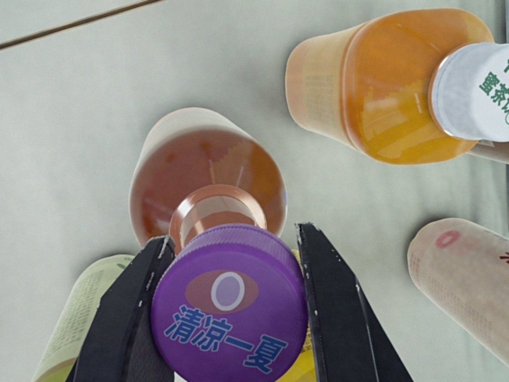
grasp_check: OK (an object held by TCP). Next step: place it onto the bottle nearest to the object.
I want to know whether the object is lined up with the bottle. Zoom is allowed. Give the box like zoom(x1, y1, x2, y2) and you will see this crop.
zoom(100, 92, 390, 382)
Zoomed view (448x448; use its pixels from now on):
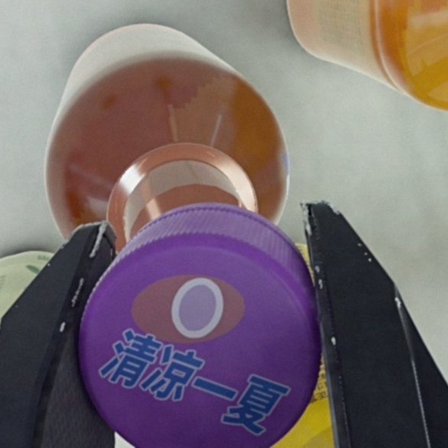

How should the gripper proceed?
Swing the object's tail end 11 degrees right and 11 degrees farther from the camera, pivoting on its leading end. Shift the object 3 mm farther from the camera. Then slide it straight on.

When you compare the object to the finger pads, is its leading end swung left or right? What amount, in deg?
1 degree left
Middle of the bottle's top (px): (193, 246)
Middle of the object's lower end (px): (212, 303)
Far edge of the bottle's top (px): (211, 302)
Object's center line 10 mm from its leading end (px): (204, 330)
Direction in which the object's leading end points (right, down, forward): [0.05, -0.12, 0.99]
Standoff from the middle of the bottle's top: 30 mm
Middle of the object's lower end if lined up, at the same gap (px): (218, 324)
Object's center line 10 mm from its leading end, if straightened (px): (223, 339)
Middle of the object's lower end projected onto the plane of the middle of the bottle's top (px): (188, 229)
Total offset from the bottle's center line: 3 mm
